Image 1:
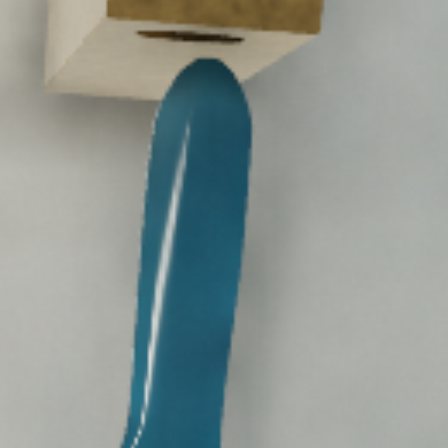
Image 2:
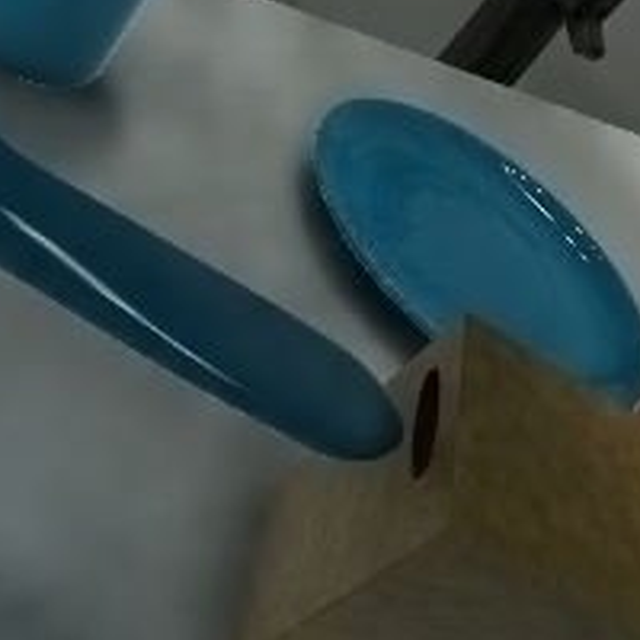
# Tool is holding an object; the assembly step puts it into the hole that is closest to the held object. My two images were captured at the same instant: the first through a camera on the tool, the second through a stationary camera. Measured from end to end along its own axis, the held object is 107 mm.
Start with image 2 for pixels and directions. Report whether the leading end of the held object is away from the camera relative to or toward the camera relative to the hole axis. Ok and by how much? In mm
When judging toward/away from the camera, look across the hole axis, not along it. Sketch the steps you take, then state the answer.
Image 2: leading end at [398, 436], hole at [426, 420]
Image 1: leading end at [208, 59], hole at [190, 36]
Let g be the gap along the axis, d the offset away from image 2's camera, and s the offset downward in image 2
s ≈ 2.8 mm
In image 2 it looks 1.7 mm out along the axis: 0.92 g + 0.4 d - 0.01 s = 1.7
In image 1 it looks 2.5 mm across the axis (right is positive): -0.84 d + 0.54 s = 2.5
Solving: g = 2.4 mm, d = -1.2 mm
=> Toward, 1.2 mm

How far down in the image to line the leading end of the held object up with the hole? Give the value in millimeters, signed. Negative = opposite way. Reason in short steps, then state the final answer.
Leading end at [398, 436], hole at [426, 420]
Gap along the axis ≈ 2.4 mm
Pushed straight in, it lands at [417, 447]
Its miss has a component of 28.3 px down in the image
Scale that way ≈ 10.02 px/mm
Offset = 28.3 / 10.02 = 2.8 mm
=> -2.8
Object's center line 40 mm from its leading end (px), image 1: [181, 375]
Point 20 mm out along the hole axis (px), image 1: [178, 198]
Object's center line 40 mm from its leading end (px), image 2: [46, 231]
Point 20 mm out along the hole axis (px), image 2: [260, 323]
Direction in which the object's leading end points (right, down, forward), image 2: [0.84, 0.52, 0.11]
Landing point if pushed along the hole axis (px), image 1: [210, 40]
